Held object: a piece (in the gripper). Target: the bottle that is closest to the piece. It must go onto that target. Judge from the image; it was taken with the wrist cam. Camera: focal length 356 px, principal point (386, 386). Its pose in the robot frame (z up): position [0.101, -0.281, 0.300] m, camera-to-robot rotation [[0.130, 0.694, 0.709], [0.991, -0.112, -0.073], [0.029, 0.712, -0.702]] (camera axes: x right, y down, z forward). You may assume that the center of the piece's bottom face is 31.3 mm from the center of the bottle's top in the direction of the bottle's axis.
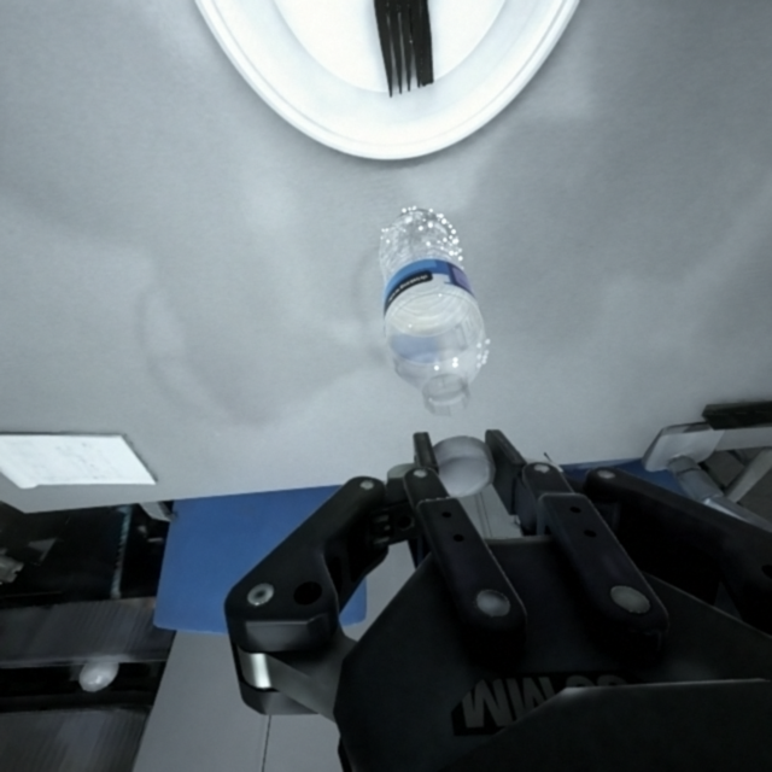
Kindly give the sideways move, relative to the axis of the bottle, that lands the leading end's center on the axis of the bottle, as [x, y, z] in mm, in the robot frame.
[-2.6, 0.0, 0.0]
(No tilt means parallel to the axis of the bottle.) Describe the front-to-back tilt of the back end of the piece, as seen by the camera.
Leaning toward the camera
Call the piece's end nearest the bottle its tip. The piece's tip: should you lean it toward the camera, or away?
toward
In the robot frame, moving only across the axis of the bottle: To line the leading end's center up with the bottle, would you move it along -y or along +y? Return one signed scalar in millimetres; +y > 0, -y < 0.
0.0
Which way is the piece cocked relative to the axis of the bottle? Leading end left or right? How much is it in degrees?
Left, 1 degree
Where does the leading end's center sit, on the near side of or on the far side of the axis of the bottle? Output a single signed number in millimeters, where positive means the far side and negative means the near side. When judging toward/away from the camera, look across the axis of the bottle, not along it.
2.6
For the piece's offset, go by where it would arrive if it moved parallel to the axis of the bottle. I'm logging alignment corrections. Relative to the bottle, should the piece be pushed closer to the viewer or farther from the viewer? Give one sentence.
It should be pushed closer to the viewer.
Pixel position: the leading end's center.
(457, 456)
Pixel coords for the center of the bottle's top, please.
(447, 402)
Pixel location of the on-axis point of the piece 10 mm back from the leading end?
(461, 474)
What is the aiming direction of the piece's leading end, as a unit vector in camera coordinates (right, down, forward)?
[-0.02, -0.63, 0.78]
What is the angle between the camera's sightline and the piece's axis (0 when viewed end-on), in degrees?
51 degrees
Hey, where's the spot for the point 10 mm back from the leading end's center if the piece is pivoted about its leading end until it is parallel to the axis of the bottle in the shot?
(461, 475)
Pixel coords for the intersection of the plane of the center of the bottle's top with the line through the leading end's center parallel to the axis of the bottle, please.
(447, 405)
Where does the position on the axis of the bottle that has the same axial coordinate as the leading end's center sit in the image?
(457, 453)
